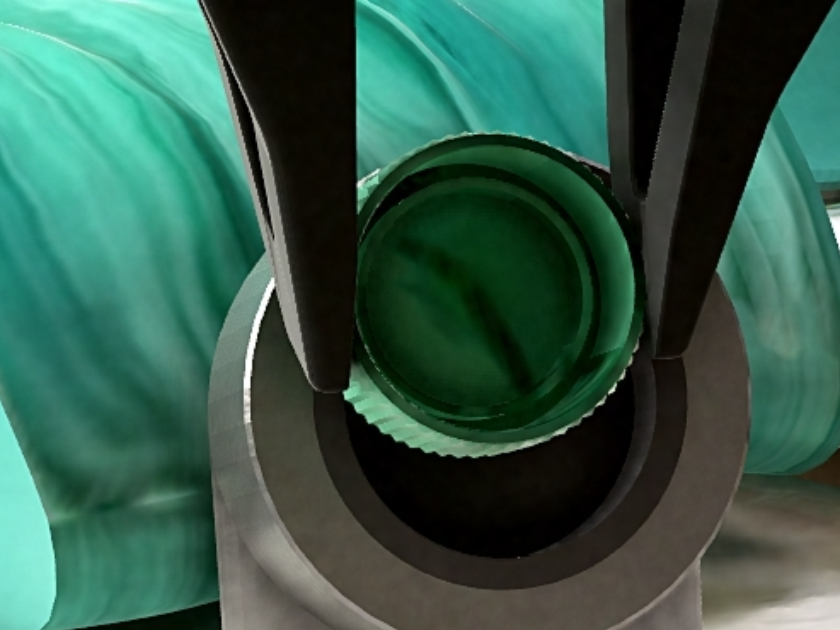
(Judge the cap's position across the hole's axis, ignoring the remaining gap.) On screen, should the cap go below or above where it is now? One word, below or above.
below

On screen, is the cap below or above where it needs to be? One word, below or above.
above

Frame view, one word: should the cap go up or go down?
down

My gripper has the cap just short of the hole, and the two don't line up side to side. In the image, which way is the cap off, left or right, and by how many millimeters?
Left, 7 mm

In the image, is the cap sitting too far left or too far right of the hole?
Left
